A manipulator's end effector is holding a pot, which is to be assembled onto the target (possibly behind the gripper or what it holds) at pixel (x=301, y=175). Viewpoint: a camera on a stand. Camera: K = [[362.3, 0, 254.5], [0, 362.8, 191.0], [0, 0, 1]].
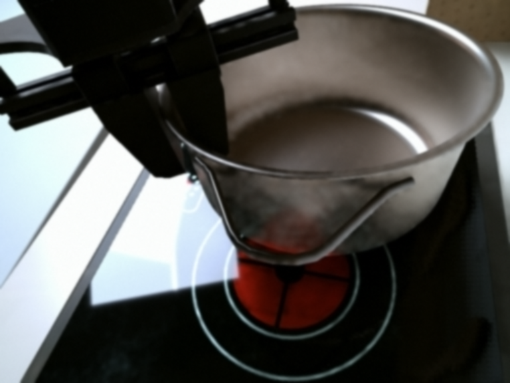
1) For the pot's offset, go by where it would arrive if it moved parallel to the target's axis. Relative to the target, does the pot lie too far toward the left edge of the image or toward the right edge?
It lies too far toward the right edge.
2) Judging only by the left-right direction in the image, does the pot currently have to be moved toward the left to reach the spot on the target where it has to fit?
Yes
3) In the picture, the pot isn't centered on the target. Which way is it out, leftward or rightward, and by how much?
Rightward, 8 mm
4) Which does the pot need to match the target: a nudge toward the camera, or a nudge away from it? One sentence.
It needs a nudge away from the camera.
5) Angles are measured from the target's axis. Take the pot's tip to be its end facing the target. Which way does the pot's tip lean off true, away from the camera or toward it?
Toward
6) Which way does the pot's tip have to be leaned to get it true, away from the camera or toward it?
Away
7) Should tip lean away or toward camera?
away
